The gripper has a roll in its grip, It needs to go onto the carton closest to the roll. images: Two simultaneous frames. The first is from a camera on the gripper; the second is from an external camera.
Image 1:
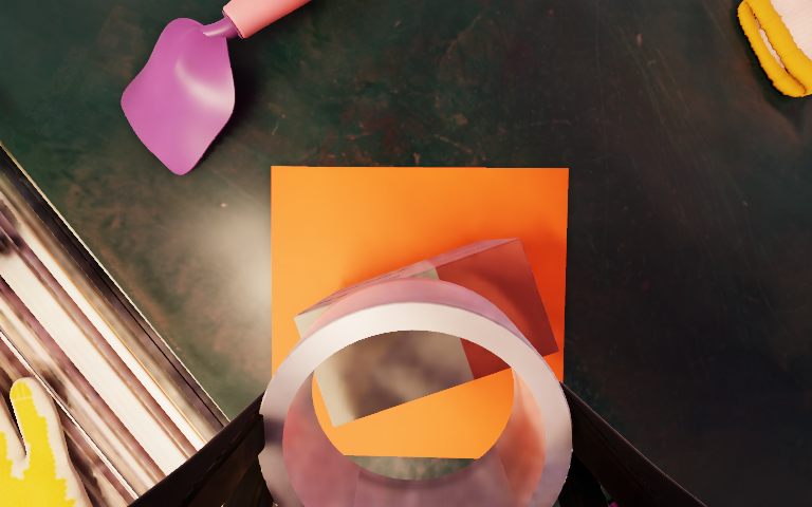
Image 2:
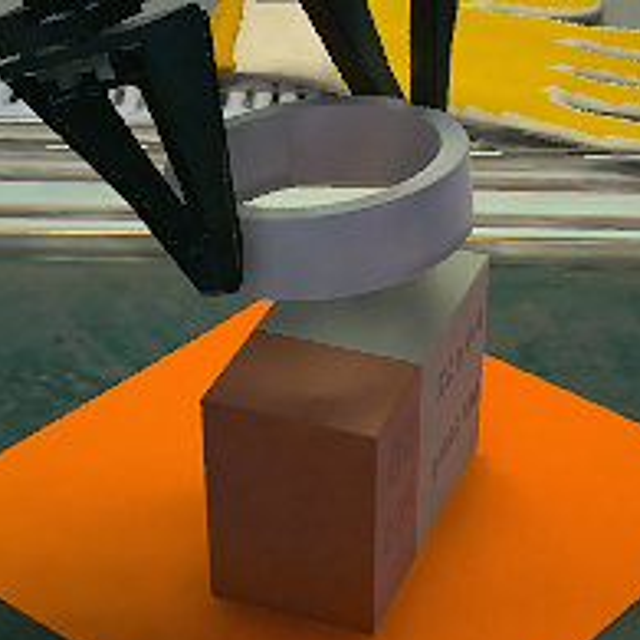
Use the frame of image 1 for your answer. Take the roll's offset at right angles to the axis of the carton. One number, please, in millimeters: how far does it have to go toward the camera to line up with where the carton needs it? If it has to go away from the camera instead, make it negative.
+14.6 mm
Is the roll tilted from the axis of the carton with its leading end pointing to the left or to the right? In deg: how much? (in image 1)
0 degrees
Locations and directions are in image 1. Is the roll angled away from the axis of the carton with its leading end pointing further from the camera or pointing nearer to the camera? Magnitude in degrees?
nearer, 8 degrees
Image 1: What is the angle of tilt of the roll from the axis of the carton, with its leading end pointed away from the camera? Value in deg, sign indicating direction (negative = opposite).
-8
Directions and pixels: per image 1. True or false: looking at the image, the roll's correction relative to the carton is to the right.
True
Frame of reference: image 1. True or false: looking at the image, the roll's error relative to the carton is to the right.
False
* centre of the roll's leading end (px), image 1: (412, 394)
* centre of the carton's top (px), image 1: (425, 334)
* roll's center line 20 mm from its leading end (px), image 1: (413, 440)
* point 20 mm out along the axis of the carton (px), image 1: (428, 351)
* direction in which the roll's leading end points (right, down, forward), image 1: [0.01, -0.17, 0.98]
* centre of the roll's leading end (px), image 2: (325, 232)
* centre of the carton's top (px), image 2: (352, 322)
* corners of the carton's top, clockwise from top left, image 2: (330, 222), (491, 254), (377, 438), (197, 398)
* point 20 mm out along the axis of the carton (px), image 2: (352, 261)
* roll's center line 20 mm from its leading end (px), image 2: (316, 166)
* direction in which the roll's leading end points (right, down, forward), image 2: [0.09, 0.80, 0.59]
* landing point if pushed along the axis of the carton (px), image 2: (325, 297)
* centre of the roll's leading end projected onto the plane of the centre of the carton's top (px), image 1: (412, 368)
